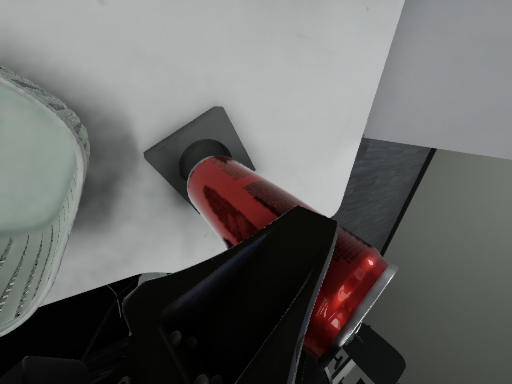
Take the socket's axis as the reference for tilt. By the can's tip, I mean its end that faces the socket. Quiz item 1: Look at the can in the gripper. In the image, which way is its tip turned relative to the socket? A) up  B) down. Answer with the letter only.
A
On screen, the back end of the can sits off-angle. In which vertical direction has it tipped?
Down
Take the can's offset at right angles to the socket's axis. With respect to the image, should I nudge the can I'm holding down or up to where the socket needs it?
up
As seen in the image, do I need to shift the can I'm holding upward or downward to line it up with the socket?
upward
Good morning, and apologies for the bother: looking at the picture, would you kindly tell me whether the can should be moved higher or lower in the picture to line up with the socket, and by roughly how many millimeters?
Higher, by 5.5 mm
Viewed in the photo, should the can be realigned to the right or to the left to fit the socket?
Right
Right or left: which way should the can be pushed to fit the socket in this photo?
It should be pushed to the right.
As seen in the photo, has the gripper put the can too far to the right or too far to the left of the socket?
It has put it too far to the left.
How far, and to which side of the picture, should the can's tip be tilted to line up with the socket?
6° to the right
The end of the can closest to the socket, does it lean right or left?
It leans left.
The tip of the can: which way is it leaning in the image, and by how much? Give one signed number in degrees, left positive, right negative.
6°
